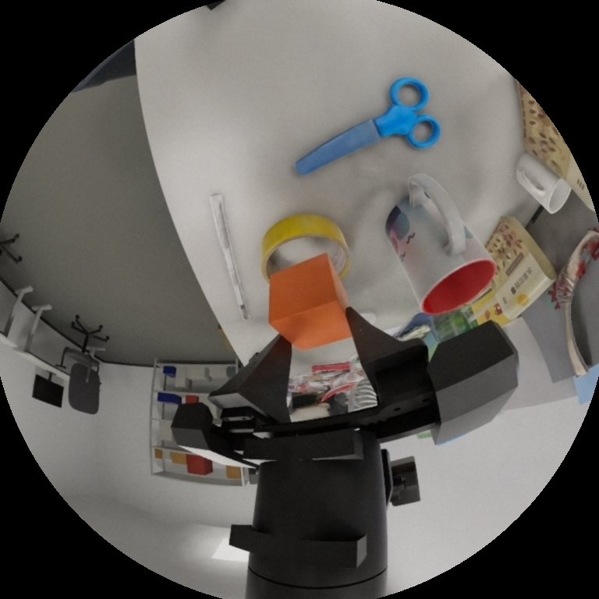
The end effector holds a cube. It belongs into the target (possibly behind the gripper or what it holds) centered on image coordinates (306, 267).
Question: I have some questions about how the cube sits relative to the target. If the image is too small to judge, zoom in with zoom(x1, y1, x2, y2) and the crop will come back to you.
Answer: zoom(210, 190, 400, 380)
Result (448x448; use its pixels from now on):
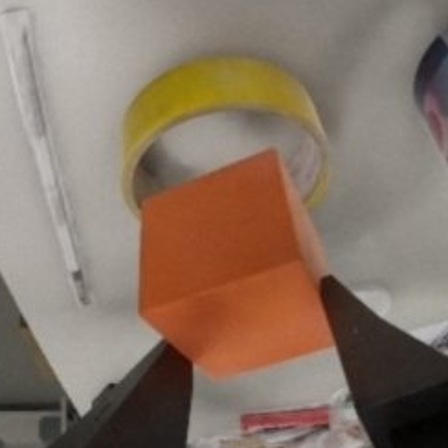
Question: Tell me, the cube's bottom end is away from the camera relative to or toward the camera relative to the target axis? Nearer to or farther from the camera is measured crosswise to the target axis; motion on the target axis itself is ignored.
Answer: Toward
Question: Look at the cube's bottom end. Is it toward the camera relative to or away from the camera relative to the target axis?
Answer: Toward
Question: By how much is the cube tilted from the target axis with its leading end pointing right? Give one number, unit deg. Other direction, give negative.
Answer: 1
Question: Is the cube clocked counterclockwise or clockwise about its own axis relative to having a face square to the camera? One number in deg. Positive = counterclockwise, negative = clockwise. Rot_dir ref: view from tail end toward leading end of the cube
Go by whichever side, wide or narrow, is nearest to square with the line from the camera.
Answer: 18
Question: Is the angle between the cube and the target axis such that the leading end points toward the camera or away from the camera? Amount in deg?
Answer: Away, 6 degrees
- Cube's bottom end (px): (235, 219)
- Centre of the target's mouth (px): (228, 183)
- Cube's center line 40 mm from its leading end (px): (248, 311)
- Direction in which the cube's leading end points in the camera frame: [-0.07, -0.77, 0.63]
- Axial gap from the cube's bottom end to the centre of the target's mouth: 26.5 mm
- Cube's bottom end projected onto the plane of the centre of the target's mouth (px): (226, 167)
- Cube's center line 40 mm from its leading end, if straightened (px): (252, 317)
